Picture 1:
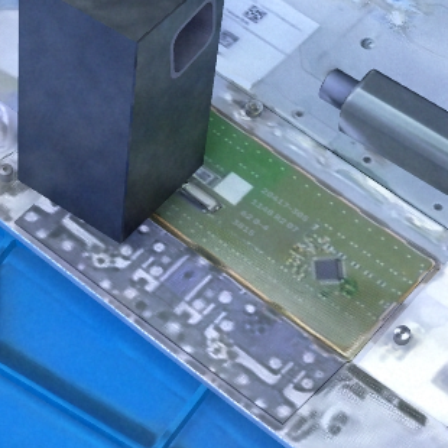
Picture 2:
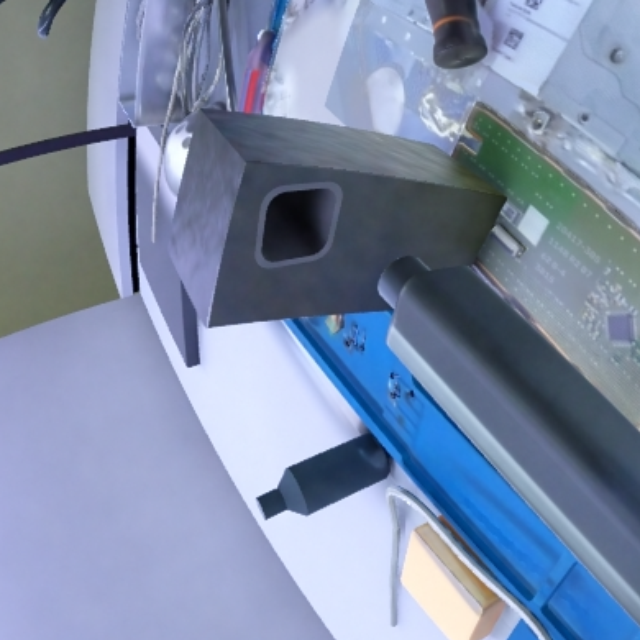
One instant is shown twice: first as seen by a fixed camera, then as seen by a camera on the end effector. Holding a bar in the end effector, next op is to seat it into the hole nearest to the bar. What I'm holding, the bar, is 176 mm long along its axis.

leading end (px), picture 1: (328, 82)
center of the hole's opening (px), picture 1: (193, 37)
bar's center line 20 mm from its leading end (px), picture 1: (387, 118)
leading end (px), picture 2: (399, 276)
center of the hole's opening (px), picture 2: (298, 225)
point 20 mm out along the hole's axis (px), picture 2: (335, 267)
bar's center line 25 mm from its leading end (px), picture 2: (482, 361)
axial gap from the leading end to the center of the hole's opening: 40 mm
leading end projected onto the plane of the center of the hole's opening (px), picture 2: (311, 188)
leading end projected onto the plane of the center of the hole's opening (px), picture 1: (213, 20)
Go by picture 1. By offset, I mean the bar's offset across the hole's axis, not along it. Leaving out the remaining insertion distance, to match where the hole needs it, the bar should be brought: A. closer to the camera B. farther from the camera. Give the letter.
A
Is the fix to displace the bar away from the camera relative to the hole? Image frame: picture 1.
No
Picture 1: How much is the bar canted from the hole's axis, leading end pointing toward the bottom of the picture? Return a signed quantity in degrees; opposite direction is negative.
-2
